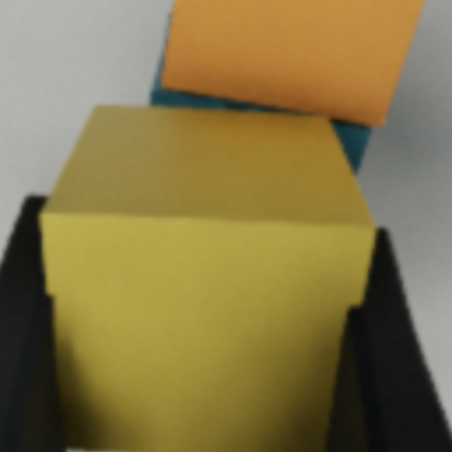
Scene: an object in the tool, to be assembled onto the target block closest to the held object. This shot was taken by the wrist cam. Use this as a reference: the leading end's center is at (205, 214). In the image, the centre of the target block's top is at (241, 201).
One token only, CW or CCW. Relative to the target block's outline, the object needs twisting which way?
CW

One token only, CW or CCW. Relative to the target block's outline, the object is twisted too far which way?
CCW

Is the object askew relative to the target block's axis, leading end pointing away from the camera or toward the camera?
away

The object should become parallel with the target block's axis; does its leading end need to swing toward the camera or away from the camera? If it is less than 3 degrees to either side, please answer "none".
toward

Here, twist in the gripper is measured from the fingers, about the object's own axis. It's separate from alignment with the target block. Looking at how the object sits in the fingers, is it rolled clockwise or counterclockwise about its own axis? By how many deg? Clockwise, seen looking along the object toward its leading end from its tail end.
2 degrees counterclockwise

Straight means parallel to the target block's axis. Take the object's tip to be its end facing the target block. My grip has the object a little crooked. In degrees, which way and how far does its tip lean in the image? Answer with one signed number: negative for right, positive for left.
2°

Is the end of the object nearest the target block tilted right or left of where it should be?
left
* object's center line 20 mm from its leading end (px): (204, 273)
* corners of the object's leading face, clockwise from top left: (94, 104), (328, 116), (301, 308), (100, 300)
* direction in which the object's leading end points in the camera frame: [-0.05, -0.52, 0.85]
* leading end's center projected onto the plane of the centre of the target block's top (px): (207, 190)
